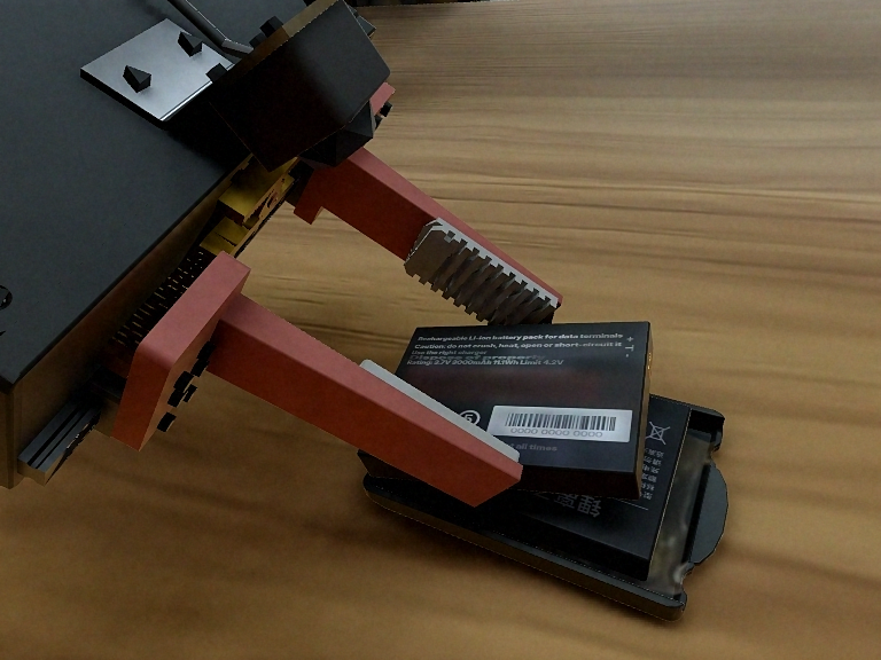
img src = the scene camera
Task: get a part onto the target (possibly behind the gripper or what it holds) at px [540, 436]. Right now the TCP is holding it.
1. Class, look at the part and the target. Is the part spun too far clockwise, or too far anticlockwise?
anticlockwise
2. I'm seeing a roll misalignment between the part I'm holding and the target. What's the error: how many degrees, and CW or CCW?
9° CCW
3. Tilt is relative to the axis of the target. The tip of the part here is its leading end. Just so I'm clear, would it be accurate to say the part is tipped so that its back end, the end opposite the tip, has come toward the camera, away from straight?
No
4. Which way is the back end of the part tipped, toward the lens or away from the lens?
Away from the lens
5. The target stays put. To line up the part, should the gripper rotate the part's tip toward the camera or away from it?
Rotate the tip 2° away from the camera.
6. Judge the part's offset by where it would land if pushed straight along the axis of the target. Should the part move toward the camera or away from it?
toward
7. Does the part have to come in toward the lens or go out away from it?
in
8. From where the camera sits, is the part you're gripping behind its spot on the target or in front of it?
Behind
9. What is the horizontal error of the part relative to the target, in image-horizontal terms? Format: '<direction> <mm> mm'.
left 7.0 mm
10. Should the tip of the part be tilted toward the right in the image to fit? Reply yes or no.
no
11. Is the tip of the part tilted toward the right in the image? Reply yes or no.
yes
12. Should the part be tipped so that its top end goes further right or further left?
right
